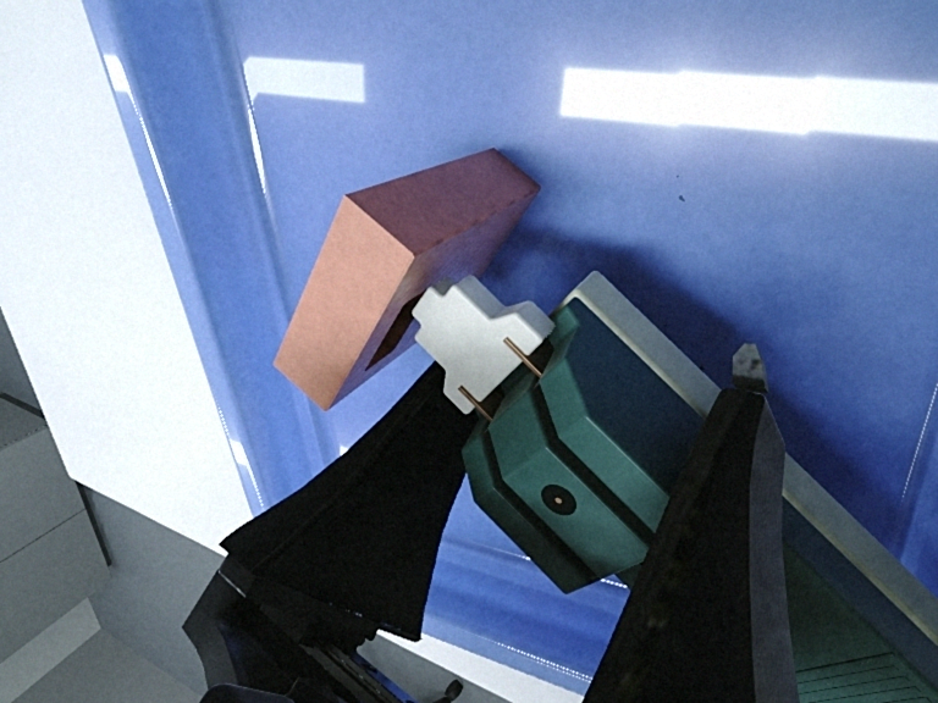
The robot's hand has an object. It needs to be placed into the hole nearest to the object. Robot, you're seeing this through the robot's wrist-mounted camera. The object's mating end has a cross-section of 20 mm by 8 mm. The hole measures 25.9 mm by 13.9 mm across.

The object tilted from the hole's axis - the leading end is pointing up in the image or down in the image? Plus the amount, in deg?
up, 3.8°
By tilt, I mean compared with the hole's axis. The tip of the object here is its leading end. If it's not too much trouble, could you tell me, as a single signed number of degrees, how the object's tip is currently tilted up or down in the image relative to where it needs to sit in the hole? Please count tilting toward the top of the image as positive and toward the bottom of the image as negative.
+3.8°
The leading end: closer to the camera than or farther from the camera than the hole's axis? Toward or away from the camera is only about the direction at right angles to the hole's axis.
closer
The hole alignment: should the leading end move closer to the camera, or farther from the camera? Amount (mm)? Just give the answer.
farther, 11 mm
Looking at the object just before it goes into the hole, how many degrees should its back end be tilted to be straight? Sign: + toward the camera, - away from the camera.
+1.6°
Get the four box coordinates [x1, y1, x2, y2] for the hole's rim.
[363, 283, 435, 372]
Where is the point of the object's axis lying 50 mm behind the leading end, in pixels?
[585, 449]
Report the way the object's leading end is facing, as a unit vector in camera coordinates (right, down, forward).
[-0.71, -0.70, 0.06]
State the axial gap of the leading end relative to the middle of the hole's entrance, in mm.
2 mm
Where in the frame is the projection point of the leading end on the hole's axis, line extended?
[405, 334]
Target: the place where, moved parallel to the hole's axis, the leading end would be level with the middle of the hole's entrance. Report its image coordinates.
[421, 287]
